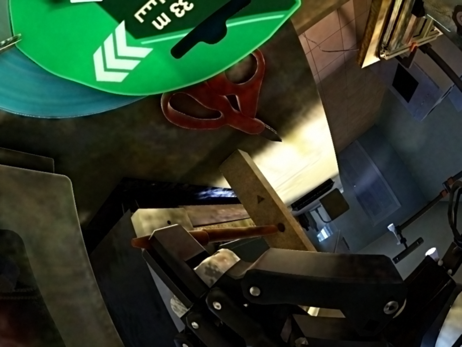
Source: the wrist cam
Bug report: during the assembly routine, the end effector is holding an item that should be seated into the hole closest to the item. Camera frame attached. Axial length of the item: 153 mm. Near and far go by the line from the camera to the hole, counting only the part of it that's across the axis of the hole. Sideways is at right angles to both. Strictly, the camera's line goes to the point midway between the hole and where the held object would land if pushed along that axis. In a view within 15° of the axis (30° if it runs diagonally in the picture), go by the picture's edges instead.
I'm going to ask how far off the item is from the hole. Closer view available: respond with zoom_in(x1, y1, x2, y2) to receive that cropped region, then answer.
zoom_in(230, 160, 330, 260)
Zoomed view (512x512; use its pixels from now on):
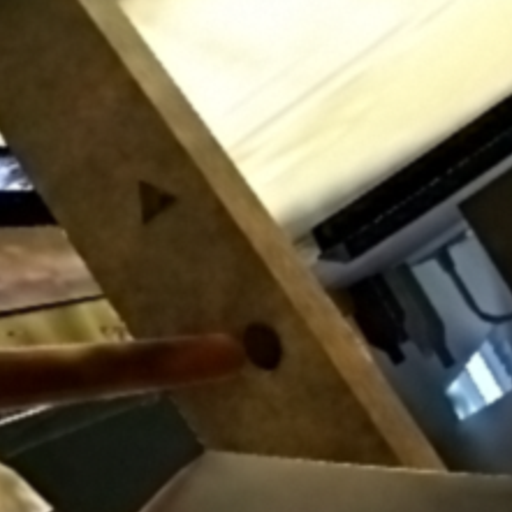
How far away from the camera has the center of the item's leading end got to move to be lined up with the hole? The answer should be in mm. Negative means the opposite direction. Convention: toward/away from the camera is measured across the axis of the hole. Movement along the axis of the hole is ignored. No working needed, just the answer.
-1.4
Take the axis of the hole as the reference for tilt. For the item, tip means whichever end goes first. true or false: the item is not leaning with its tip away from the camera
true
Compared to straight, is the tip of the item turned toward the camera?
Yes
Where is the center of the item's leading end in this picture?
(228, 356)
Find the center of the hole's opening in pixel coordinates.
(254, 349)
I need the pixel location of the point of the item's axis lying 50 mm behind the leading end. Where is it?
(96, 373)
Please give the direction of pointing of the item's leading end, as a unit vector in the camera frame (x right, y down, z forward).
[0.59, 0.17, 0.79]
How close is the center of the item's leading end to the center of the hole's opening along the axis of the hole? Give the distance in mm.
12.2 mm
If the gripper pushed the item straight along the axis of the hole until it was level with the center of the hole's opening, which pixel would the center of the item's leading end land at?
(247, 348)
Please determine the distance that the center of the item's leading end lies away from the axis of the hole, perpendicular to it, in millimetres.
1.5 mm
